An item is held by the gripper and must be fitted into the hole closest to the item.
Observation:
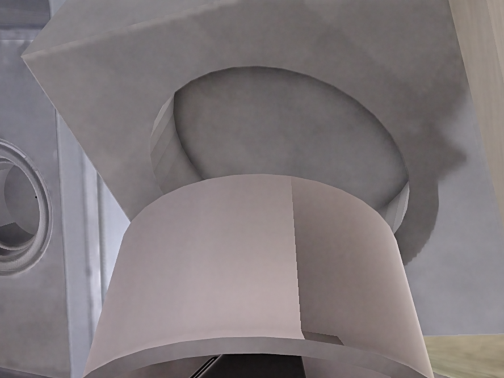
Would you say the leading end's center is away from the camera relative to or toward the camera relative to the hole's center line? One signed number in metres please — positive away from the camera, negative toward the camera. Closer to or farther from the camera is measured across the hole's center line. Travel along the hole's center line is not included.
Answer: -0.005

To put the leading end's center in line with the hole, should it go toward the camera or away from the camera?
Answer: away

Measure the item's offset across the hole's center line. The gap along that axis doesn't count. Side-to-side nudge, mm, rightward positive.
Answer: -3 mm

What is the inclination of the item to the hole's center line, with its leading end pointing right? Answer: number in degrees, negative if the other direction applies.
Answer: -15.9

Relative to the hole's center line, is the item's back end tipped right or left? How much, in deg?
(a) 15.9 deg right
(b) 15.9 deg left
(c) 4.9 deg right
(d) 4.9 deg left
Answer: a

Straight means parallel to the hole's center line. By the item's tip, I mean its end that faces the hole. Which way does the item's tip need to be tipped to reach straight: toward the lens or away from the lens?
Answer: Away from the lens, by 3.1°.

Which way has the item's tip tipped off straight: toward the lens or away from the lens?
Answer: Toward the lens, by 3.1°.

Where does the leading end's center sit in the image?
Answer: (258, 265)

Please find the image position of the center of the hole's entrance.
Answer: (274, 180)

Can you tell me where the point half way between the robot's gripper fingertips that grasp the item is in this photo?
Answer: (250, 352)

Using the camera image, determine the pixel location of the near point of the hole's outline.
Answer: (312, 76)

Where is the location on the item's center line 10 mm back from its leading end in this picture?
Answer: (257, 307)

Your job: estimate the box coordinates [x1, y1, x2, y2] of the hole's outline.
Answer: [150, 67, 408, 271]

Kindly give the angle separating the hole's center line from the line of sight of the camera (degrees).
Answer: 44.1 deg

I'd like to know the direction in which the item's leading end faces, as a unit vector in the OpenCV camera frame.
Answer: [0.03, -0.83, 0.56]

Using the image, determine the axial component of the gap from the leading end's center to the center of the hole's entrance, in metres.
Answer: 0.030 m

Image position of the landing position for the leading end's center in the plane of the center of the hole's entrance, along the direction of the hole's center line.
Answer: (292, 170)
